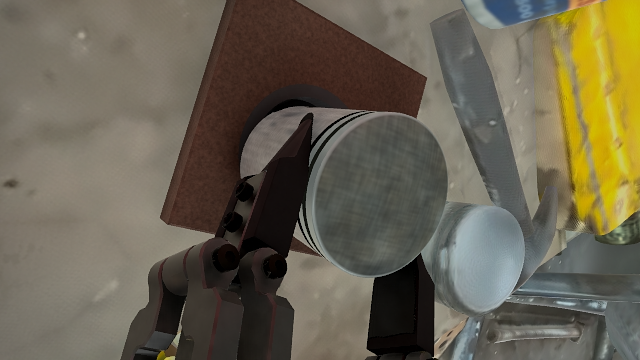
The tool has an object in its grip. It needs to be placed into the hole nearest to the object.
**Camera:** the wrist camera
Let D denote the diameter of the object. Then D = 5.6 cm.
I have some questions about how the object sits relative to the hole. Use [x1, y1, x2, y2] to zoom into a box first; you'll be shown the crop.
[190, 10, 500, 320]
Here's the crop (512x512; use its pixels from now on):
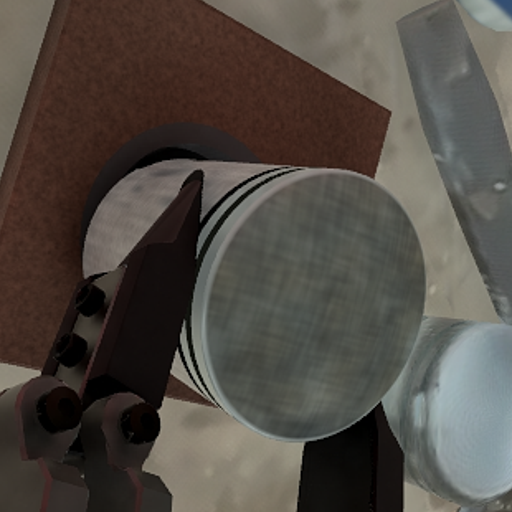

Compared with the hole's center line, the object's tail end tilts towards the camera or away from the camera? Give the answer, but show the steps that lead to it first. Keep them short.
Leading end at (177, 257)
50 mm back along its center line: (273, 291)
If it were straight, that would be at (281, 268)
The difference has a component of 5.9 px towards the camera
At about 3.58 px/mm, that's 5.9 / 3.58 = 1.6 mm
Its tail end leans asin(1.6 / 50) = 2° that way, so its leading end points away from the camera
Answer: towards

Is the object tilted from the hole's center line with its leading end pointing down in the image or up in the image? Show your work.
Leading end at (177, 257)
50 mm back along its center line: (273, 291)
If it were straight, that would be at (281, 268)
The difference has a component of 23.4 px down in the image
At about 4.45 px/mm, that's 23.4 / 4.45 = 5.3 mm
Its tail end leans asin(5.3 / 50) = 6° that way, so its leading end points up in the image
Answer: up

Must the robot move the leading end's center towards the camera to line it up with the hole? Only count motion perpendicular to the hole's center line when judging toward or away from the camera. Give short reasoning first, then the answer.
Leading end at (177, 257), hole at (192, 241)
Gap along the axis ≈ 7.3 mm
Pushed straight in, it lands at (165, 256)
Its miss has a component of 25.4 px towards the camera
Scale that way ≈ 2.94 px/mm
Offset = 25.4 / 2.94 = 8.6 mm
Answer: no

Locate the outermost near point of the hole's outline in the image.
(101, 233)

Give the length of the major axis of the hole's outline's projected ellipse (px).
194

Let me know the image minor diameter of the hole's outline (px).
169

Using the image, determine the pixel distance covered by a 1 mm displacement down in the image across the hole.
3.3

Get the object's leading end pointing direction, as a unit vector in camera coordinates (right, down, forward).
[-0.48, -0.18, 0.86]
